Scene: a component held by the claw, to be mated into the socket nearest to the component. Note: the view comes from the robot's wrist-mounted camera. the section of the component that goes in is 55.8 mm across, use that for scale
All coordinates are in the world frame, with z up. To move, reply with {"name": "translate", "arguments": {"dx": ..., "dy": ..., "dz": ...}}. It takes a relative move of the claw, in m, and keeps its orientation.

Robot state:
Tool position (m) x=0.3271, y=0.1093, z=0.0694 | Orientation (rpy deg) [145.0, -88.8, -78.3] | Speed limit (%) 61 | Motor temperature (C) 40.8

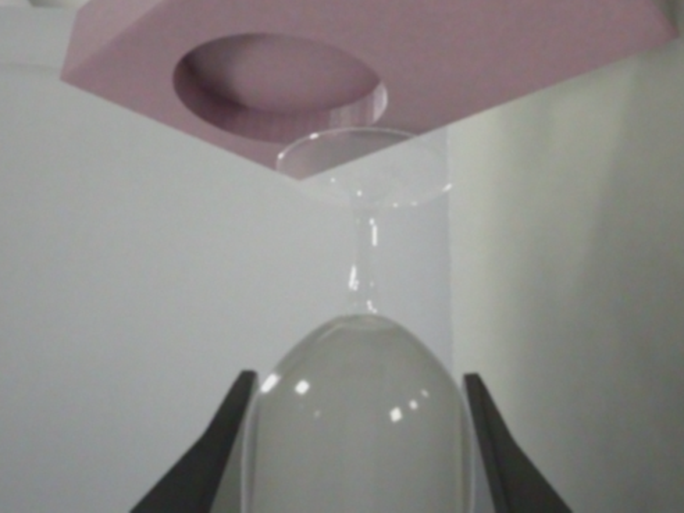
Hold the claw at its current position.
{"name": "translate", "arguments": {"dx": 0.0000, "dy": 0.0000, "dz": 0.0000}}
